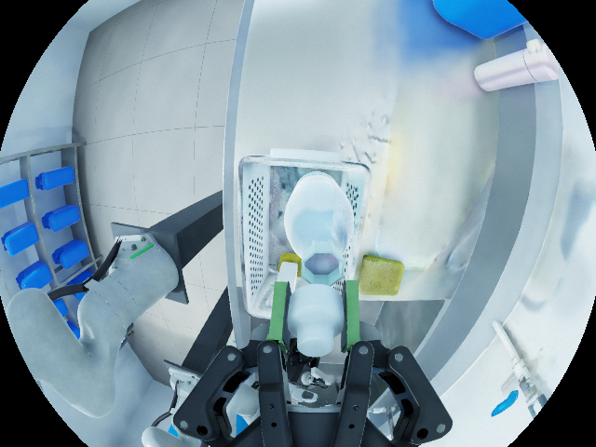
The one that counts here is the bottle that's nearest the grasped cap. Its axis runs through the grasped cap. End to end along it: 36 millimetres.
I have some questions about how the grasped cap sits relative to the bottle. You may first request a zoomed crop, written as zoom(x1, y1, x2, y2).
zoom(250, 230, 390, 370)
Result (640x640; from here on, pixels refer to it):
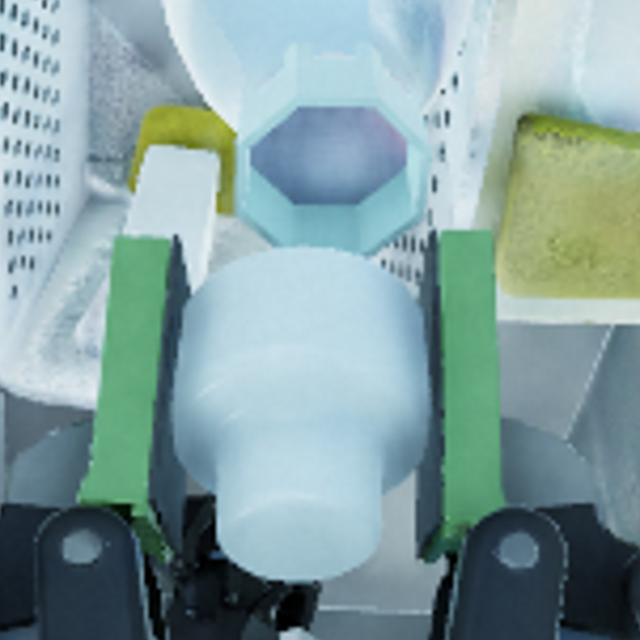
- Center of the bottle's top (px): (332, 184)
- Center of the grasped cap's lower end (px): (301, 335)
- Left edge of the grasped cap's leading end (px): (180, 336)
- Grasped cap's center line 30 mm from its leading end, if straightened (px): (301, 497)
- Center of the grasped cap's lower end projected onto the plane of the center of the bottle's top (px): (301, 291)

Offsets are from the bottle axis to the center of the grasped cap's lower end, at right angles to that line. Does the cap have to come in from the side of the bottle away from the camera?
Yes

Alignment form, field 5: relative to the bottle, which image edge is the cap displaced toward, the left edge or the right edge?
Left edge
